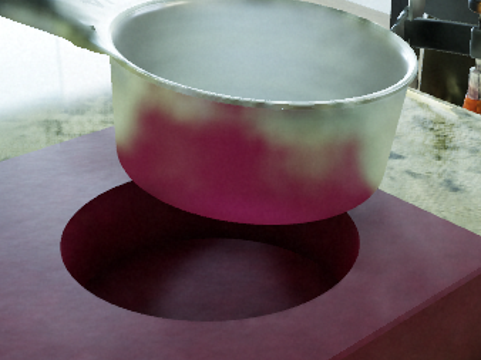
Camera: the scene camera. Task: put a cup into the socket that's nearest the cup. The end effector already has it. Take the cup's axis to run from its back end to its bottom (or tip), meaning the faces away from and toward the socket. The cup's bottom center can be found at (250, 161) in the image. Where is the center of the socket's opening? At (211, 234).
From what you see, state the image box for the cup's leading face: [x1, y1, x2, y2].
[117, 108, 381, 229]
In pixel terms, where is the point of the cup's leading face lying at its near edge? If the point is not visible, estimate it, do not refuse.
(253, 229)
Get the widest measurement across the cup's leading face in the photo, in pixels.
264
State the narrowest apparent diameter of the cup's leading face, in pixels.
118
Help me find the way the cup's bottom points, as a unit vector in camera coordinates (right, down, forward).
[-0.10, 0.85, 0.52]
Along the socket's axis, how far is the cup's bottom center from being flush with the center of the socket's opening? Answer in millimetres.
8.0 mm
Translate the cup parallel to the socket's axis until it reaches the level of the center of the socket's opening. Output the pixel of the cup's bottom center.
(250, 196)
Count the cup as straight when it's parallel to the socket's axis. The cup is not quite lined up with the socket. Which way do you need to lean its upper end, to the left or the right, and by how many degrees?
To the left, 4.5°
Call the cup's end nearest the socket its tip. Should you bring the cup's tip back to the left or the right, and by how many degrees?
The right, 4.5°
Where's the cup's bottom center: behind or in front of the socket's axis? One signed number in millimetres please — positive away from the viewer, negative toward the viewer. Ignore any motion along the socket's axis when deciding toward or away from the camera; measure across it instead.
15.7
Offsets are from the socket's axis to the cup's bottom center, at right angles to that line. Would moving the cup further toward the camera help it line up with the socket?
Yes
